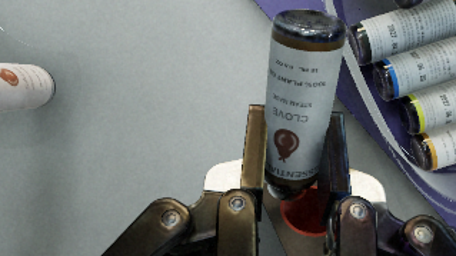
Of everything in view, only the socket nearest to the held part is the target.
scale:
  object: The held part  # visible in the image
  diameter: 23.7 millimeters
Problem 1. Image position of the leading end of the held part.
[286, 187]

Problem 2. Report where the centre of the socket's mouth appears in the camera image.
[311, 209]

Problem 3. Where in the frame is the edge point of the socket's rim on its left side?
[283, 203]

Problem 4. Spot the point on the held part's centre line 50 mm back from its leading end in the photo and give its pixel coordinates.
[302, 77]

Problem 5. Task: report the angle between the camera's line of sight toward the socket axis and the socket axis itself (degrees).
37°

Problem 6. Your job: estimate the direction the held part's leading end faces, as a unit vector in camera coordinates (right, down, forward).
[-0.09, 0.82, 0.57]

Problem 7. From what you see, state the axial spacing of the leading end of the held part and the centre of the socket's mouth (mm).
14 mm

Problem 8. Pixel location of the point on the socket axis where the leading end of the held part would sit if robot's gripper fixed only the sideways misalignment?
[316, 189]

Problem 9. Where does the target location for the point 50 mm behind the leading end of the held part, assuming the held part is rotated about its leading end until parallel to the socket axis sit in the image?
[302, 89]

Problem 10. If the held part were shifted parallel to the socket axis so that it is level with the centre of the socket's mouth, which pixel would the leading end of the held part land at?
[283, 207]

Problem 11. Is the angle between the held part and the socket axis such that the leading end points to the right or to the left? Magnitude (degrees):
Right, 1°

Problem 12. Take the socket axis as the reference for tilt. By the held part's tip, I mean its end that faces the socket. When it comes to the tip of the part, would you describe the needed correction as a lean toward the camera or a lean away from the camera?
Away

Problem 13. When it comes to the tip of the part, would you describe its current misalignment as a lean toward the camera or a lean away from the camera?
Toward

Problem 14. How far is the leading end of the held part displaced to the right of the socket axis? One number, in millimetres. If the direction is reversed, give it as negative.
-12

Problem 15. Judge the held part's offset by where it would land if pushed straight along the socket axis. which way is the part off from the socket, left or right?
left
